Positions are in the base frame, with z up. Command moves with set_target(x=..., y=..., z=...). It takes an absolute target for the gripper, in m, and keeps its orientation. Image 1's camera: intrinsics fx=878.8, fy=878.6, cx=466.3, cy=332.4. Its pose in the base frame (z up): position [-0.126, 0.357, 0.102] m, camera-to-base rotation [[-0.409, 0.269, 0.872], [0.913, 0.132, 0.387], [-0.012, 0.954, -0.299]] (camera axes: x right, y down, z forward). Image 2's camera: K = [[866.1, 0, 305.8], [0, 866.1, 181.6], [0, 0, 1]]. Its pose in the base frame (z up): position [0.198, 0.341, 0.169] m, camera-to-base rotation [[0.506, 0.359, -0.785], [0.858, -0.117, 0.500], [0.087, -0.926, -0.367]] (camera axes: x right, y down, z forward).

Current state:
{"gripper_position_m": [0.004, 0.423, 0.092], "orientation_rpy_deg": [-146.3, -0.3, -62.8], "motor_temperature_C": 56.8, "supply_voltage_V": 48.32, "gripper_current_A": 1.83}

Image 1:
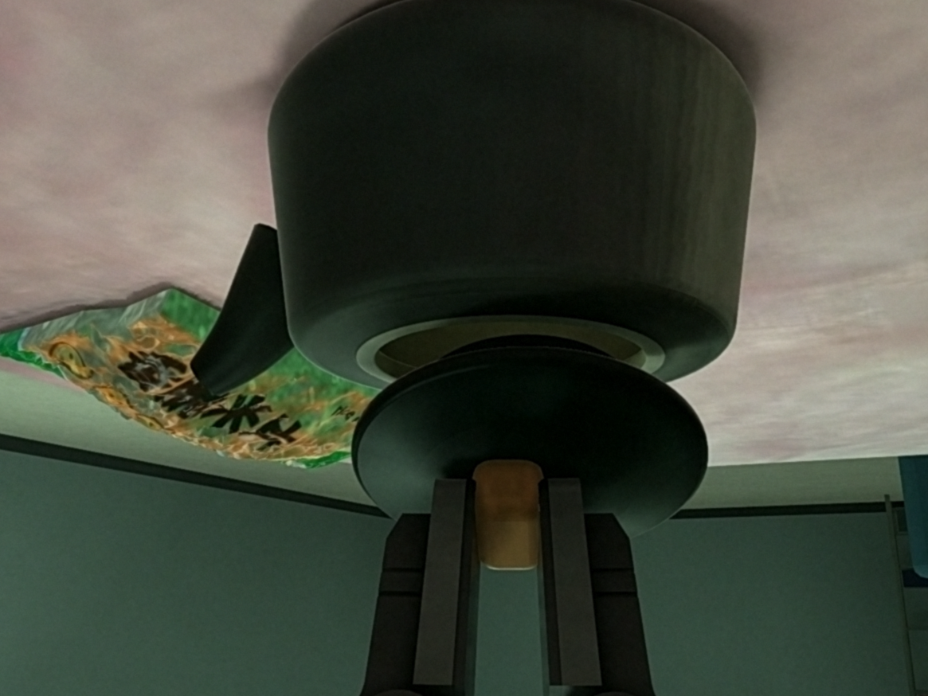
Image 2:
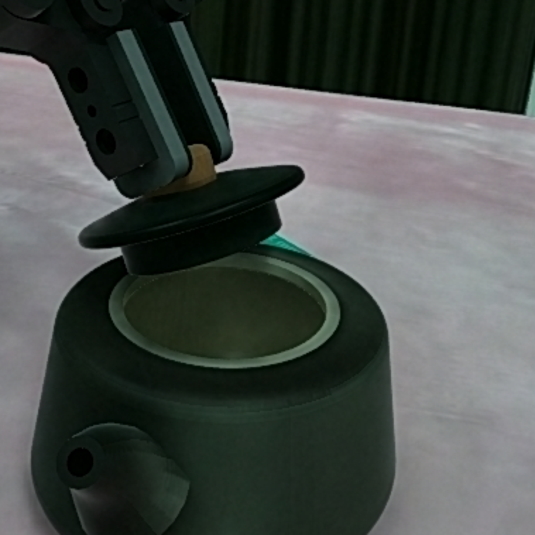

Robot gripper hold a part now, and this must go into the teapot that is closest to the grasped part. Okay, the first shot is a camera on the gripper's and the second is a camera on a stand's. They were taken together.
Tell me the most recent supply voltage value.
48.32 V
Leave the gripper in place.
set_target(x=0.004, y=0.423, z=0.092)
